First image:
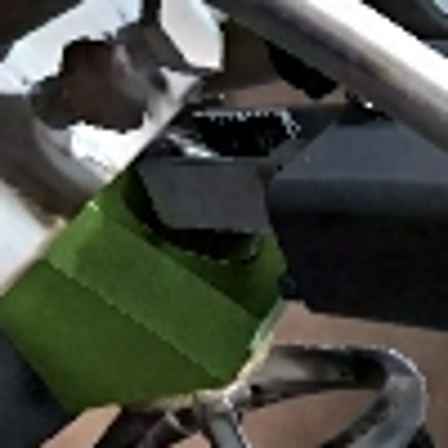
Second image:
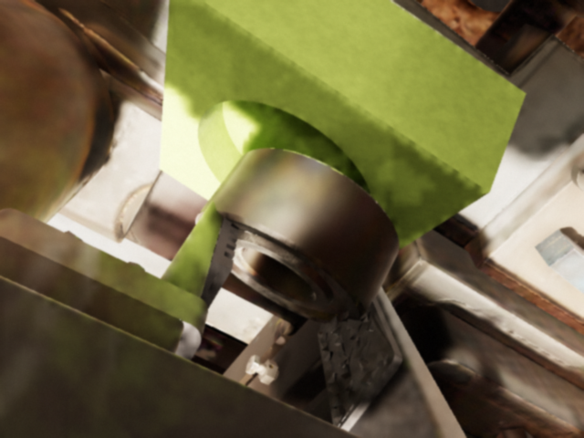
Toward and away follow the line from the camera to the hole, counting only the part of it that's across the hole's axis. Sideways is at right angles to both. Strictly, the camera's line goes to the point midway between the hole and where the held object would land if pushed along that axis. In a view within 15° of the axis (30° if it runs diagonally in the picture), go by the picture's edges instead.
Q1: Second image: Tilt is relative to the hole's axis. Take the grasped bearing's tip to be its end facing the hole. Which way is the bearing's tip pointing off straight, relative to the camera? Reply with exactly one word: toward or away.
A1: toward
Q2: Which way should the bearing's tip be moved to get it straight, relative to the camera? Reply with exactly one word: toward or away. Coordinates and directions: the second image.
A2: away
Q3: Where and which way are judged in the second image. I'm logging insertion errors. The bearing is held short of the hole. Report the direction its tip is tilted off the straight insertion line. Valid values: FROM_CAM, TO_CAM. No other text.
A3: TO_CAM
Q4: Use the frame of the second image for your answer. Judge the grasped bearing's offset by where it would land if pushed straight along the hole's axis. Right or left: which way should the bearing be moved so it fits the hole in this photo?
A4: left
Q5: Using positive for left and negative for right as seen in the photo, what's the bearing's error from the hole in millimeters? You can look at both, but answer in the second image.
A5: -12.5 mm
